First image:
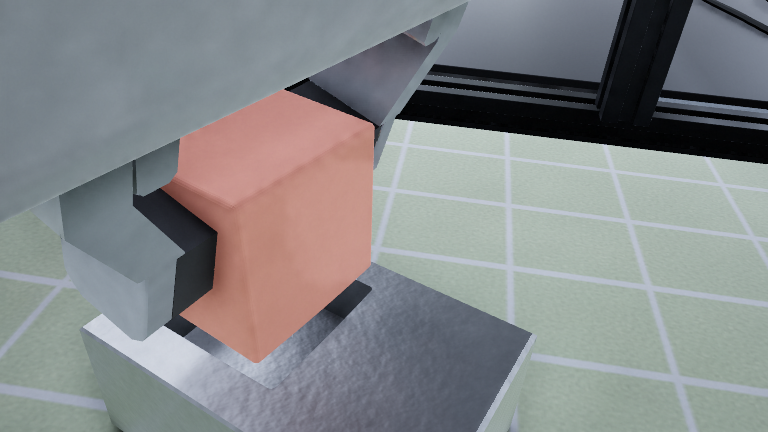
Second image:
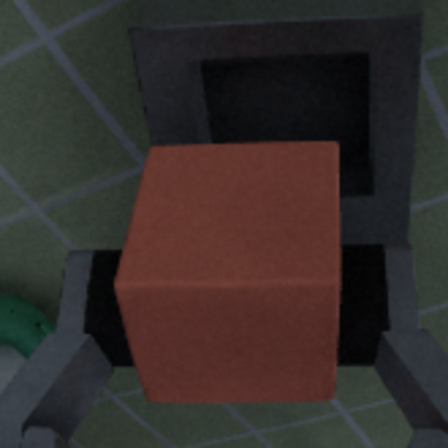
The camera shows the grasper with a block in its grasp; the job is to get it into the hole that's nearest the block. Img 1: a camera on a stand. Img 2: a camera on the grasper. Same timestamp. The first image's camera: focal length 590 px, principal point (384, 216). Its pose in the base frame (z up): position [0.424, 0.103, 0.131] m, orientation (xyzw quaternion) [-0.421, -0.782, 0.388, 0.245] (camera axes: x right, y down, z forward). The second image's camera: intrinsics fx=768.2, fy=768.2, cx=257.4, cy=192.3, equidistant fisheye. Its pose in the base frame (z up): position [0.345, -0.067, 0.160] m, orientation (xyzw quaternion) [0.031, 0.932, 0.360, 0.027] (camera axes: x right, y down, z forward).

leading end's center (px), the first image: (252, 272)
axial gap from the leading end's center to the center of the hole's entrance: 17.1 mm
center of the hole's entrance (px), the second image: (287, 132)
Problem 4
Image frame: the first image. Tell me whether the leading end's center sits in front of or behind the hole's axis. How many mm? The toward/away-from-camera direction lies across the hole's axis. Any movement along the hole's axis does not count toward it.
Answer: in front, 9.6 mm
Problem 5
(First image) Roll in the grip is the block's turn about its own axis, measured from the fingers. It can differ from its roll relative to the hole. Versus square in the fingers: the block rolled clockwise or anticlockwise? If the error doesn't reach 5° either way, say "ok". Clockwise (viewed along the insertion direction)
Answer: ok
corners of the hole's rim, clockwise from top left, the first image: (143, 313), (255, 232), (374, 288), (273, 392)
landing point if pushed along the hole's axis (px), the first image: (258, 331)
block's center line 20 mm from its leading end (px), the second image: (242, 289)
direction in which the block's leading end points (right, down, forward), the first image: [-0.07, 0.80, 0.60]
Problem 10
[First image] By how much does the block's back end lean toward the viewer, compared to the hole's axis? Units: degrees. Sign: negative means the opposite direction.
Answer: +1
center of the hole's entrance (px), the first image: (263, 300)
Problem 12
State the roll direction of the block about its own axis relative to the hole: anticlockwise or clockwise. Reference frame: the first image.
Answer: clockwise
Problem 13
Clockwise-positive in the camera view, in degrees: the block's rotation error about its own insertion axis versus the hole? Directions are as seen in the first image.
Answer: 2°
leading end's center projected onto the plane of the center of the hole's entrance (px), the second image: (250, 155)
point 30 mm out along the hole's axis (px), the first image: (254, 192)
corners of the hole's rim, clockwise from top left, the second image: (186, 60), (377, 51), (374, 196), (209, 202)
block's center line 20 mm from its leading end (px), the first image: (245, 191)
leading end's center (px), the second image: (247, 210)
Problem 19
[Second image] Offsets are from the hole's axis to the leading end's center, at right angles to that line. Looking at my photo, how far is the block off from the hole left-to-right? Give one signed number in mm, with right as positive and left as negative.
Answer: -7.4 mm
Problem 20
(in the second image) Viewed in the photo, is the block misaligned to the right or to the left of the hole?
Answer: Left
